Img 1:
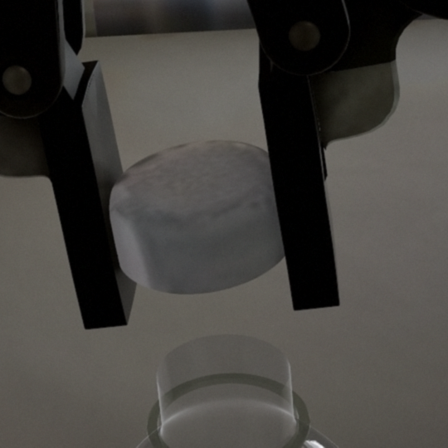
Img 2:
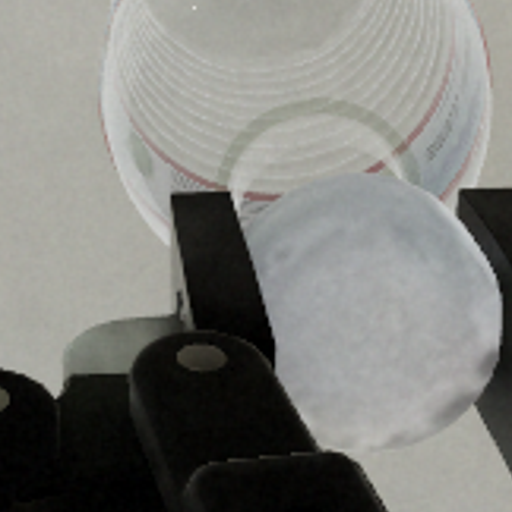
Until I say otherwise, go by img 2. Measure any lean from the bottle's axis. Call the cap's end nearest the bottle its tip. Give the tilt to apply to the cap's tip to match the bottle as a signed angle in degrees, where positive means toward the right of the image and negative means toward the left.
+6°
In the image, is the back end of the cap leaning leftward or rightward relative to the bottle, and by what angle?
Rightward, 6°
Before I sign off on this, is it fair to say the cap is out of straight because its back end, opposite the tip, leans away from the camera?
No
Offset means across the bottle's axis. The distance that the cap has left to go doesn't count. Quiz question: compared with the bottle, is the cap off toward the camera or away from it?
Toward it
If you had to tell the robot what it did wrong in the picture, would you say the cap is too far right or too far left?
I'd say it's too far right.
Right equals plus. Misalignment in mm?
1 mm
